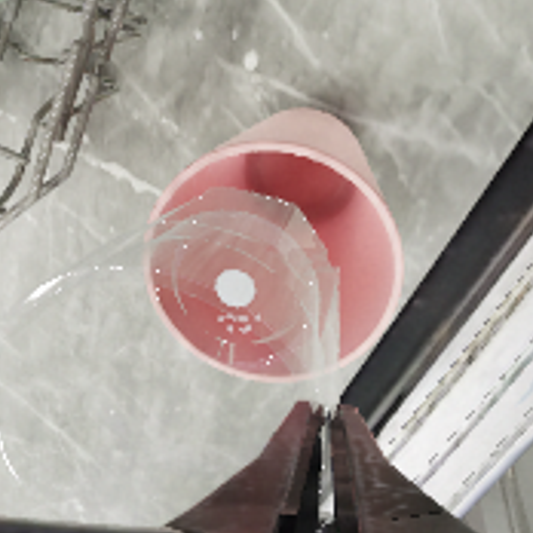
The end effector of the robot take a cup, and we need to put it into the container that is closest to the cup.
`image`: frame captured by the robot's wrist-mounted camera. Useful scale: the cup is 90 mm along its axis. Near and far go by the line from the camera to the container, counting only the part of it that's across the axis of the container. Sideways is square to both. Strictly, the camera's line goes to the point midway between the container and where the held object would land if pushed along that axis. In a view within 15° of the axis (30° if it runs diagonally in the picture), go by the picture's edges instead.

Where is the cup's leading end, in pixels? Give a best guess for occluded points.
[239, 280]
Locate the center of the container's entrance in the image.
[270, 272]
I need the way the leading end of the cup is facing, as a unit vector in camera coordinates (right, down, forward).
[0.08, -0.47, 0.88]
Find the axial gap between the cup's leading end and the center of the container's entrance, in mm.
3.2 mm
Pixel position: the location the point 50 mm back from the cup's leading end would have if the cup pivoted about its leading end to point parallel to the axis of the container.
[209, 361]
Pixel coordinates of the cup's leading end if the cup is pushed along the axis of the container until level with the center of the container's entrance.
[241, 276]
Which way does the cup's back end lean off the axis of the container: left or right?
Left
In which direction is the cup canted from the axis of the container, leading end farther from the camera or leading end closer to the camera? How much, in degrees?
Farther, 1°
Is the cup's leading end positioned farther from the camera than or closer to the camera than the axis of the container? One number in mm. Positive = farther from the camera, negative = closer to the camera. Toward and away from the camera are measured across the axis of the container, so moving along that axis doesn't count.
+5.1
